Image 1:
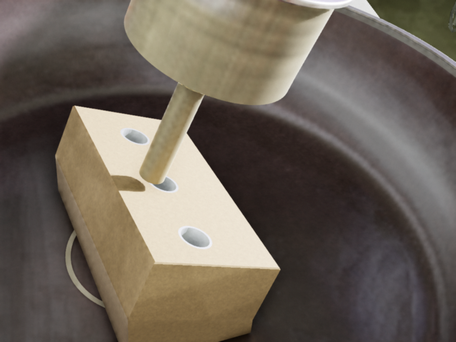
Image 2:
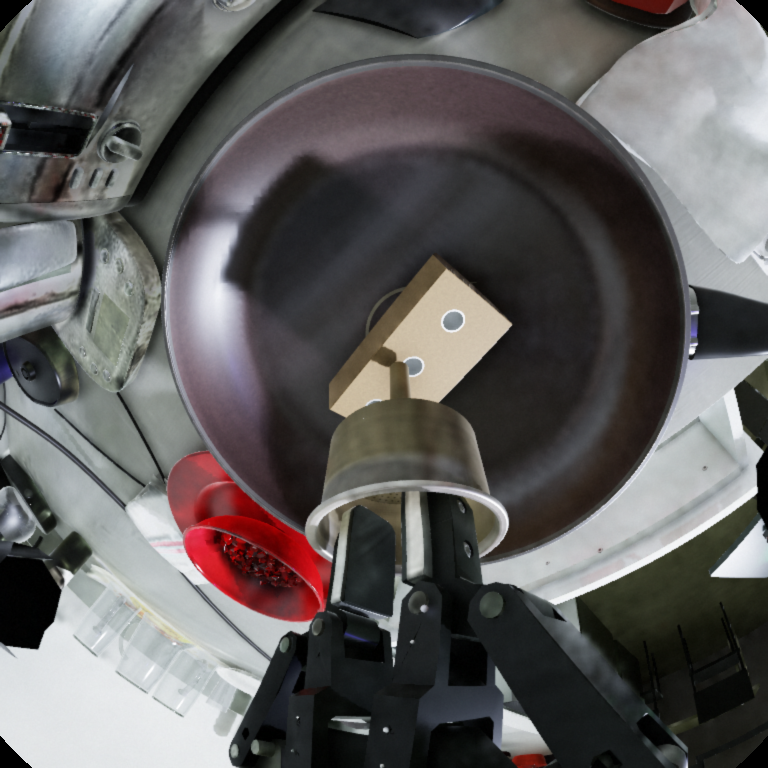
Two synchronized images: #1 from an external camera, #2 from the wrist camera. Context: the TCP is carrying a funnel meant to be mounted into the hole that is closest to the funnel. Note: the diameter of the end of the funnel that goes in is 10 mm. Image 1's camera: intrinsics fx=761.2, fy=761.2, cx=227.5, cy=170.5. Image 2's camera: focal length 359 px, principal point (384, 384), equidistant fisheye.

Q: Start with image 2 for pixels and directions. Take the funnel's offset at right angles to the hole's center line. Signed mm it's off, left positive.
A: 7.2 mm
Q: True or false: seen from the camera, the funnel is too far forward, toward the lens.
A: True
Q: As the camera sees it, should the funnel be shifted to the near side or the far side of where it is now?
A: the far side
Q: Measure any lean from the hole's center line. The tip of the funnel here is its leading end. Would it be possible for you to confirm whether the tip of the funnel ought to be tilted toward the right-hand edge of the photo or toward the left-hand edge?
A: It ought to be tilted toward the left-hand edge.
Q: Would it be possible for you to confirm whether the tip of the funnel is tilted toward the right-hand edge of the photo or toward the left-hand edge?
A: It is tilted toward the right-hand edge.
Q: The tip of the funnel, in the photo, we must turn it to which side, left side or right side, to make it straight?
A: left
